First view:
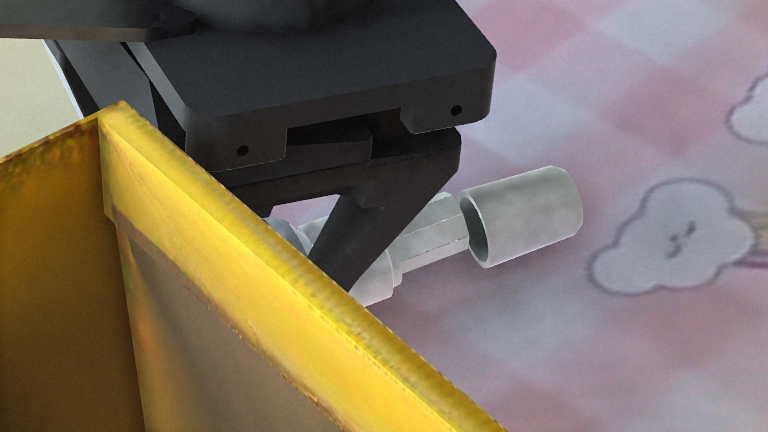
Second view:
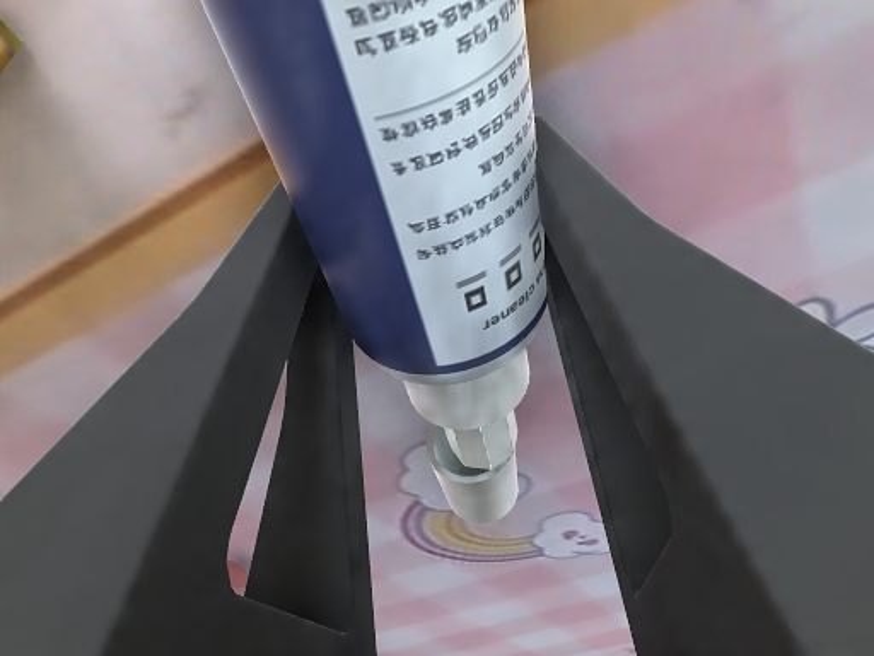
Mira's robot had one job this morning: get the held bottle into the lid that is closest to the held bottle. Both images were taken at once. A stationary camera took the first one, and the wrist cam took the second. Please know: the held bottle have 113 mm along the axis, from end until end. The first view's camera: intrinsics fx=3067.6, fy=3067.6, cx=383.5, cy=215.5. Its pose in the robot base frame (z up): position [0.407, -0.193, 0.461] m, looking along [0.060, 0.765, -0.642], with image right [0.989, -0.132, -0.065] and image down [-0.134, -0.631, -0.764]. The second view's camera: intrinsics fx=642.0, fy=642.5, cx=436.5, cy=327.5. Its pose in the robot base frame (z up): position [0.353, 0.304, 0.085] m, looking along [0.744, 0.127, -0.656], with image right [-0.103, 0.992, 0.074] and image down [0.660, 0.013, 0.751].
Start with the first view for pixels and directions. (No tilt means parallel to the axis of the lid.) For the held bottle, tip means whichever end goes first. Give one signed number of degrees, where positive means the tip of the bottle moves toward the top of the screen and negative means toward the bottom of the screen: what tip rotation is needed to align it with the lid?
-2

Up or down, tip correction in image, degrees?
Down 2°

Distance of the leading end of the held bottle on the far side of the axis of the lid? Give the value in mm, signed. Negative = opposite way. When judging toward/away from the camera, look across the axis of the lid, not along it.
+1.3

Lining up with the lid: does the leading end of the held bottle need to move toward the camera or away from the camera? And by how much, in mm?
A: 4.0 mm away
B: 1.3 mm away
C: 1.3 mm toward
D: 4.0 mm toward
C
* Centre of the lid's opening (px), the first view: [473, 229]
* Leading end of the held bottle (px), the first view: [456, 220]
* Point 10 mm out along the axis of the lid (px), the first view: [433, 242]
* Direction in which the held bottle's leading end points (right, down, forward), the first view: [0.91, -0.33, 0.26]
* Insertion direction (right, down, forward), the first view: [0.92, -0.30, 0.27]
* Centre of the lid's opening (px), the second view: [470, 442]
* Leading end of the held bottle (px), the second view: [484, 439]
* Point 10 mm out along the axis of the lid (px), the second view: [463, 417]
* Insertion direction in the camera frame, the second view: [0.17, 0.64, 0.75]
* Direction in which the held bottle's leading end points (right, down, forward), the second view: [0.19, 0.65, 0.73]
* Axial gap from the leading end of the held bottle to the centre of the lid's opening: 2.9 mm
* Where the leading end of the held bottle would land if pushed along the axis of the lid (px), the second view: [485, 446]
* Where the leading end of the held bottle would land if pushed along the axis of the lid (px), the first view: [467, 216]

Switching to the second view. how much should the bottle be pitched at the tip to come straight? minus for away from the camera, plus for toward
-2°

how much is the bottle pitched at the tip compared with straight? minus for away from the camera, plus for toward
+2°
